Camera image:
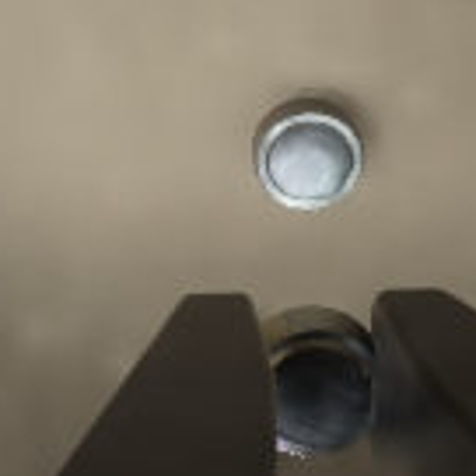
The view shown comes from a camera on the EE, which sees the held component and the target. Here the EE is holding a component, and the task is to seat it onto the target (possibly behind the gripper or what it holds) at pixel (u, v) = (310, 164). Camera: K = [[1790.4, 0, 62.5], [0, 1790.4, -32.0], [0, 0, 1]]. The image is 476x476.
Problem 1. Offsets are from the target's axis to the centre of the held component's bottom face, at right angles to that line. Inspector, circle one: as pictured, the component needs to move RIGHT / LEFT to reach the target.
Right

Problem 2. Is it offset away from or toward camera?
Toward
